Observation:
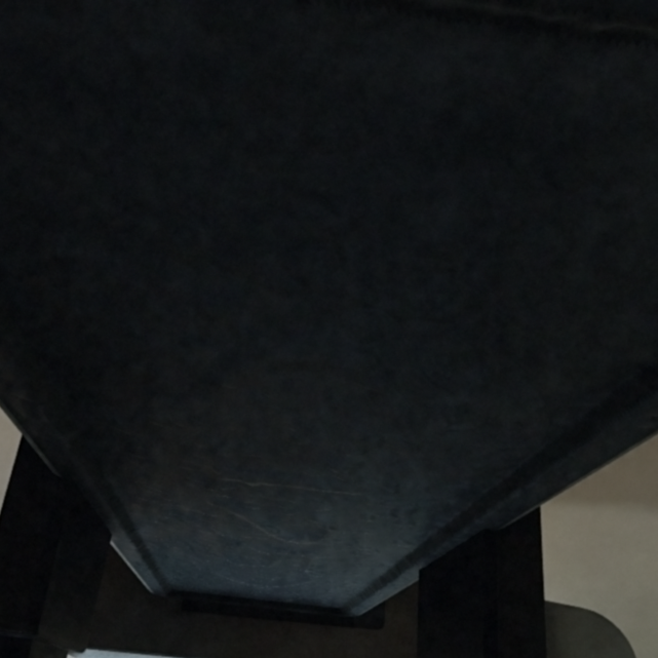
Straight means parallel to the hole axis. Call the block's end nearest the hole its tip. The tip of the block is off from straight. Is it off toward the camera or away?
away

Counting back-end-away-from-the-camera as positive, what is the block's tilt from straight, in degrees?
-4 degrees

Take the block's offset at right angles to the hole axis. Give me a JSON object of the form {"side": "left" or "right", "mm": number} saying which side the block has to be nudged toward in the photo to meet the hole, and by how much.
{"side": "right", "mm": 5}

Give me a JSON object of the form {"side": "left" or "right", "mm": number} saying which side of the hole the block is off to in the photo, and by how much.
{"side": "left", "mm": 5}
